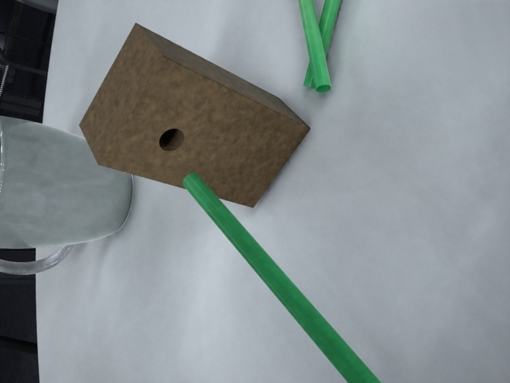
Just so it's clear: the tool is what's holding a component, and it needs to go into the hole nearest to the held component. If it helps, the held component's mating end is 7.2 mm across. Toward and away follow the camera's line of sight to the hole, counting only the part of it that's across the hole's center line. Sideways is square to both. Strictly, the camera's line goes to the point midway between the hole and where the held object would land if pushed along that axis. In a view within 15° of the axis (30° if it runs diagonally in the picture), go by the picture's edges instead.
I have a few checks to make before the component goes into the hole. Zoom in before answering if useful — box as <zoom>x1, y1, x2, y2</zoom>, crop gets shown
<zoom>130, 90, 280, 240</zoom>
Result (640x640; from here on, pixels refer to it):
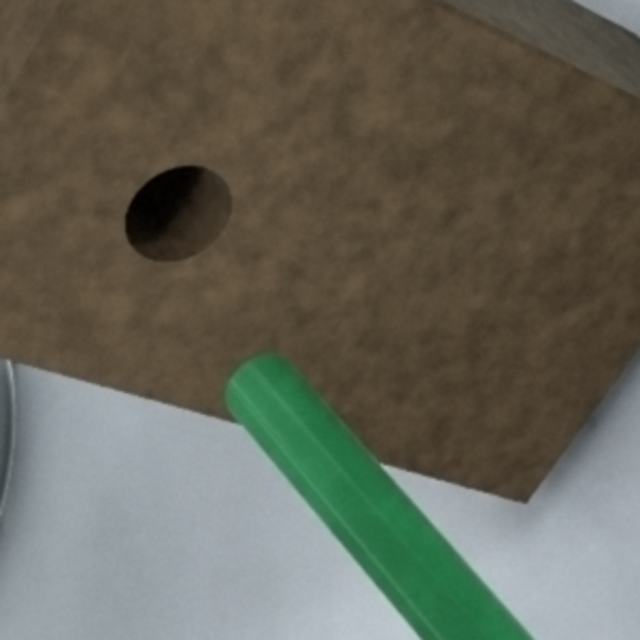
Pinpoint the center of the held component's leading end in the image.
[259, 386]
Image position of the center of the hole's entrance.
[179, 214]
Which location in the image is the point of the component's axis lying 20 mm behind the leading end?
[366, 510]
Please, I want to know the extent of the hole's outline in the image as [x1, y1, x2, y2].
[124, 165, 232, 262]
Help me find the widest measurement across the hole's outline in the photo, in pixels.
115
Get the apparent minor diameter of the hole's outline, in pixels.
89
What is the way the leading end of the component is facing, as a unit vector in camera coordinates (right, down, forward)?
[-0.55, -0.56, 0.62]
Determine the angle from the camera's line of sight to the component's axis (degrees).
46
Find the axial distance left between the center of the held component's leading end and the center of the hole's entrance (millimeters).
22.1
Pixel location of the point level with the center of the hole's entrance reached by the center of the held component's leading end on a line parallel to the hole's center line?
[173, 258]
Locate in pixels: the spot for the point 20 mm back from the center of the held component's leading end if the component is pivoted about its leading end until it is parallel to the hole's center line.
[348, 518]
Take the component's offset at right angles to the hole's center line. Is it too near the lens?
No
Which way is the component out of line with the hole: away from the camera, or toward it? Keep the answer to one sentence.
It is out of line away from the camera.
